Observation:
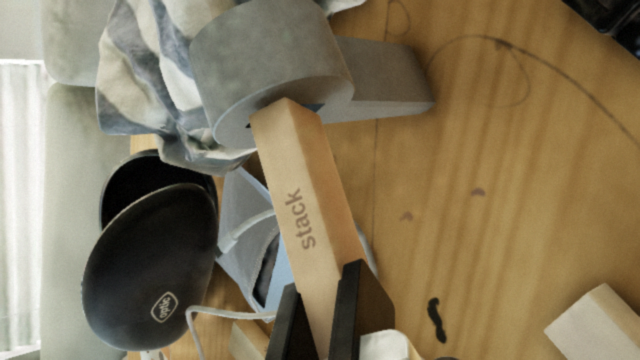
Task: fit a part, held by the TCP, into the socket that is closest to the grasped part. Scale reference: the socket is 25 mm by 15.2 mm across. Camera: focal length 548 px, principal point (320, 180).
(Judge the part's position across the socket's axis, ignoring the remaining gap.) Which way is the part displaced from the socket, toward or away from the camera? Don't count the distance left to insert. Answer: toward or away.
toward
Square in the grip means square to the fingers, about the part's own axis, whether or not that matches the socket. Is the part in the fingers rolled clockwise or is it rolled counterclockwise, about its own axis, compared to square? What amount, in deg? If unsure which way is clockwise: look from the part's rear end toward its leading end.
0.6° counterclockwise
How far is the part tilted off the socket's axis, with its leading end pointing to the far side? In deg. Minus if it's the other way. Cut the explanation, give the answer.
+1.0
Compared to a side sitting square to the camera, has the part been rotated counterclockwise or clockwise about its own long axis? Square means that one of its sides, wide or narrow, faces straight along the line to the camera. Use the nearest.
Counterclockwise
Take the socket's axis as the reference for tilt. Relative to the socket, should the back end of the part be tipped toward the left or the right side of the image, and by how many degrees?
Toward the right side, 3.6 degrees
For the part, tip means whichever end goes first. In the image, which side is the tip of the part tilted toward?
Right
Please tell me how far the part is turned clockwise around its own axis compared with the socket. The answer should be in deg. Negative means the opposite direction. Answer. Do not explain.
+26.8
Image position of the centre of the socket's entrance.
(285, 115)
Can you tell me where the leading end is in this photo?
(285, 114)
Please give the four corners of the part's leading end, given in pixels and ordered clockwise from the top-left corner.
(246, 115), (285, 95), (319, 114), (284, 131)
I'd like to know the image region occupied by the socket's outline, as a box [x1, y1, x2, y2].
[244, 103, 325, 128]
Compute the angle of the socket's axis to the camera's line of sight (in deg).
68.2
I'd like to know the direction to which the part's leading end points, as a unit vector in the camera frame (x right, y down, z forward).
[-0.29, -0.92, 0.26]
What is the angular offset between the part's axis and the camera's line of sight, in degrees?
67.1
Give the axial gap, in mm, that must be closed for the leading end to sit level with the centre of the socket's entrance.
3 mm
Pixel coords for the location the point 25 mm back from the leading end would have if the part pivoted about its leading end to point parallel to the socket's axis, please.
(311, 185)
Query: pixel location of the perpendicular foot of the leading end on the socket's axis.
(288, 123)
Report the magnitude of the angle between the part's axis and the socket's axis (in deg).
3.7
